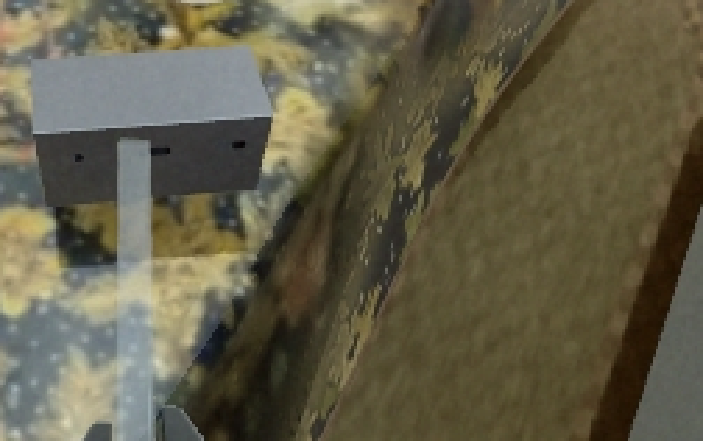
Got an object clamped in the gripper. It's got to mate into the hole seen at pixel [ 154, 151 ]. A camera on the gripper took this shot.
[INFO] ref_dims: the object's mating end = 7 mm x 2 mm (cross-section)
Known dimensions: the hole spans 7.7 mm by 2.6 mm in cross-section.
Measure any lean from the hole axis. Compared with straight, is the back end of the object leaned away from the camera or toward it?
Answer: Away from the camera
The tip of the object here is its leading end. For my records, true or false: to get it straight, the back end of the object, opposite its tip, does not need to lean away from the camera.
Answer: True
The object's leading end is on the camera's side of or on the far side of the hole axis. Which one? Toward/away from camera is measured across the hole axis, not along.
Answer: camera's side
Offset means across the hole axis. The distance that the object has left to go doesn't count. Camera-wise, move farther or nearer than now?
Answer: Farther
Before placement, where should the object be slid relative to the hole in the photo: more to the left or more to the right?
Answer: It should be slid more to the right.
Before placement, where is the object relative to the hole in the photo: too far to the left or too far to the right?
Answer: It's too far to the left.
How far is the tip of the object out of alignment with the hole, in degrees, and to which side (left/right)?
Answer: 7 degrees, right
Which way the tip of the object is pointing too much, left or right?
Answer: It points too much to the right.
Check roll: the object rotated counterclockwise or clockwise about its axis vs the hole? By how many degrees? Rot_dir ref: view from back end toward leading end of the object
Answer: Hard to tell from this view: somewhere between 18° clockwise and 14° counterclockwise. A closer look or another angle would help.
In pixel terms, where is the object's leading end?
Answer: [134, 140]
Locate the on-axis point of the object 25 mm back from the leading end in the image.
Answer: [134, 242]
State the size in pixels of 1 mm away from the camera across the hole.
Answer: 2.9
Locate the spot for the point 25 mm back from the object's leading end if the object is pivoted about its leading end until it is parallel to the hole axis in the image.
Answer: [148, 230]
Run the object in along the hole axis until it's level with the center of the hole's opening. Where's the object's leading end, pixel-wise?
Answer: [132, 131]
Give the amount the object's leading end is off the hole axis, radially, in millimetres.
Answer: 8.9
